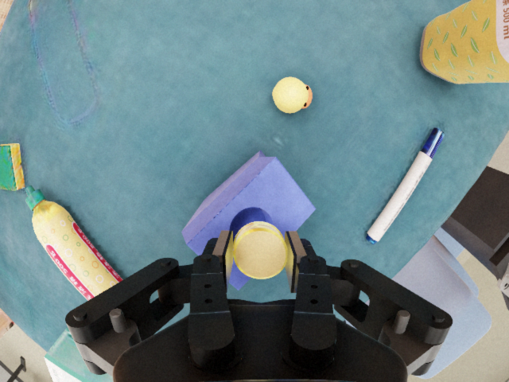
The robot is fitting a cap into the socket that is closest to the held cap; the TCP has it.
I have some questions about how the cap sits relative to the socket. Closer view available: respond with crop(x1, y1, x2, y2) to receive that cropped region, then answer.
crop(190, 170, 310, 290)
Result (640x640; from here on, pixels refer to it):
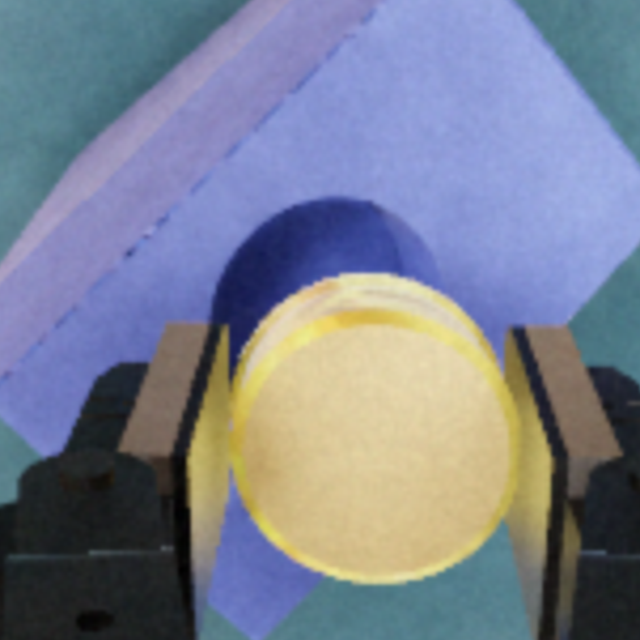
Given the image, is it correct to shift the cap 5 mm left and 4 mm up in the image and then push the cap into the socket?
Not yet. That move goes the wrong way. Swing the cap's back end 21.1° right and 6.1° down in the image, pivoting on its leading end. Shift the cap 5 mm right and 4 mm up in the image. Then push it straight in.
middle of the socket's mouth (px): [330, 320]
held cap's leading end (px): [367, 406]
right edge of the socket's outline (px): [444, 307]
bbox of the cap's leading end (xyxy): [232, 273, 503, 532]
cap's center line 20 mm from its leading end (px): [371, 446]
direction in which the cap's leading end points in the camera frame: [0.00, -0.01, 1.00]
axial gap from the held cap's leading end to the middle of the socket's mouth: 25 mm
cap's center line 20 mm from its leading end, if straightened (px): [437, 460]
